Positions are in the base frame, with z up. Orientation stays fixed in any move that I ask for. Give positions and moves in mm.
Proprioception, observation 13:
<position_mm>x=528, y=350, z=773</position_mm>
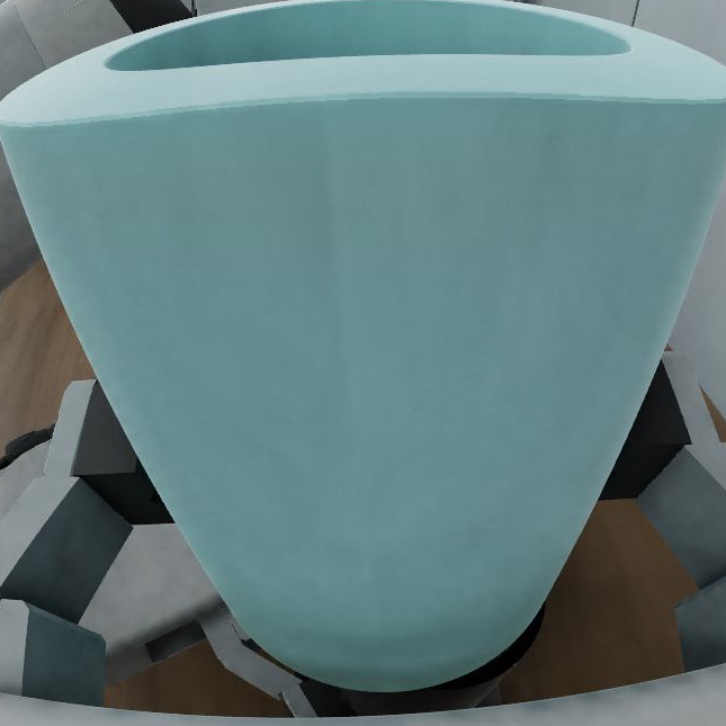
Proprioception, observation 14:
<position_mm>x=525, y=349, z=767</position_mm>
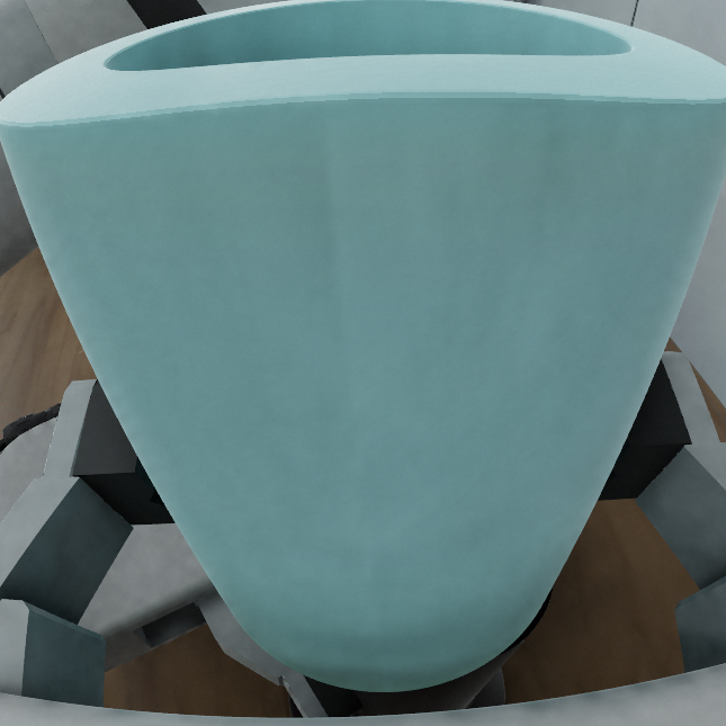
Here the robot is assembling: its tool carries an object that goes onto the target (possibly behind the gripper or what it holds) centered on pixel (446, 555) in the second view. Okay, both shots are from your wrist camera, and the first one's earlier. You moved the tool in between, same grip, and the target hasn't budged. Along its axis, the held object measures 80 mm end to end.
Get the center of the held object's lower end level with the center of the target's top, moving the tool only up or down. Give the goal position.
x=525, y=349, z=758

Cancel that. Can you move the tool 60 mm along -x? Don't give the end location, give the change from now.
x=-60, y=0, z=0

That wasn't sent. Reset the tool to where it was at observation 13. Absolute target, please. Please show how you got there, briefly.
Now at x=525, y=349, z=767
Move by x=3, y=1, z=6
x: 525 + 3 = 528
y: 349 + 1 = 350
z: 767 + 6 = 773
Final answer: x=528, y=350, z=773
